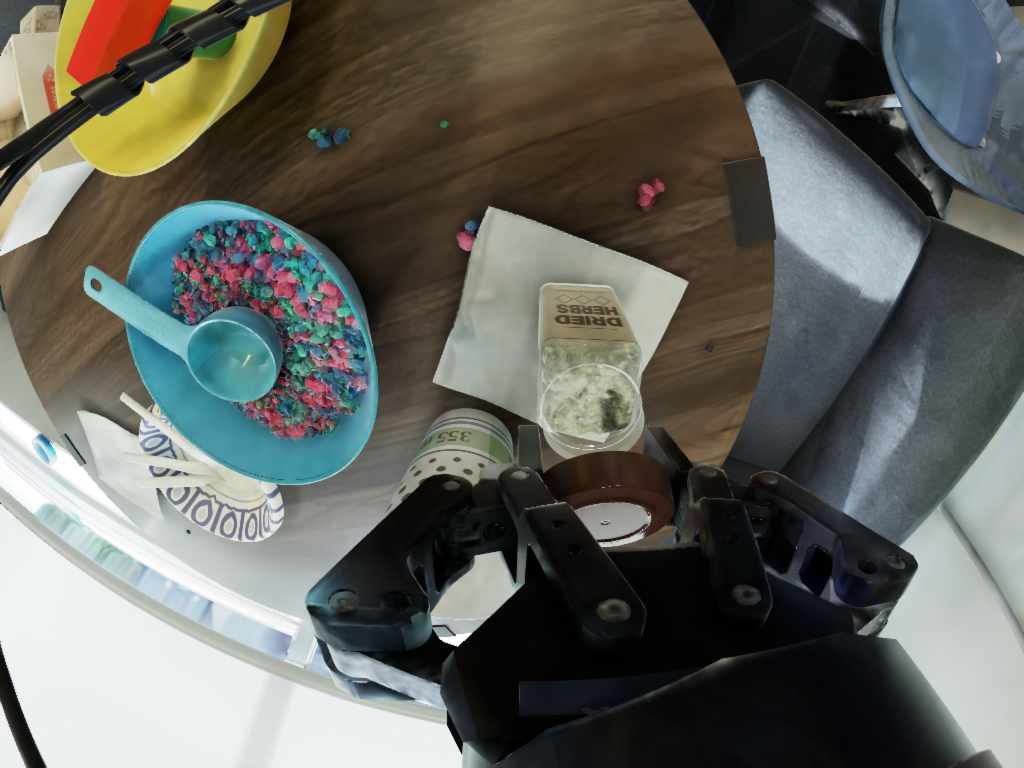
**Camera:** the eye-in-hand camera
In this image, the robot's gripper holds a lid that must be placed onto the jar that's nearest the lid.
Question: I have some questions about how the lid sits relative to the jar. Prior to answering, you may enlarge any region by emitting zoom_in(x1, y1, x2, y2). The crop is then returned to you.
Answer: zoom_in(520, 350, 780, 610)
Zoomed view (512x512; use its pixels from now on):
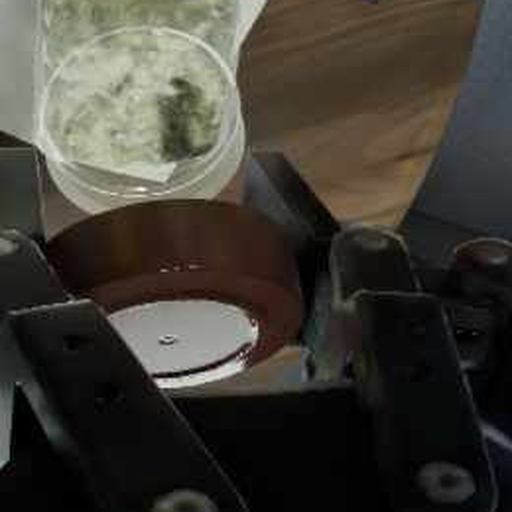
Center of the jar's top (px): [145, 147]
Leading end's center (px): [162, 273]
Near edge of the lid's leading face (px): [150, 199]
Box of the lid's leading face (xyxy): [28, 196, 293, 332]
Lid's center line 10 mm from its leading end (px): [167, 326]
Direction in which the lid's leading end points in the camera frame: [0.02, -0.72, 0.69]
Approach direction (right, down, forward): [0.06, -0.51, 0.86]
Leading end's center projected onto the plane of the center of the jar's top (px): [148, 176]

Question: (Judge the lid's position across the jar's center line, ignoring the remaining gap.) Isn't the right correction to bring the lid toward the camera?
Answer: Yes

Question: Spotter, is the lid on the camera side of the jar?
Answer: No

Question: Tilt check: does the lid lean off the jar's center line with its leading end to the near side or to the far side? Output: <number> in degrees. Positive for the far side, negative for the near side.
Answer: -15

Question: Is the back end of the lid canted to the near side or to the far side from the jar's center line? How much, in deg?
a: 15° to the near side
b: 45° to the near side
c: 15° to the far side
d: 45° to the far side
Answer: c
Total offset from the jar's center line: 6.9 mm
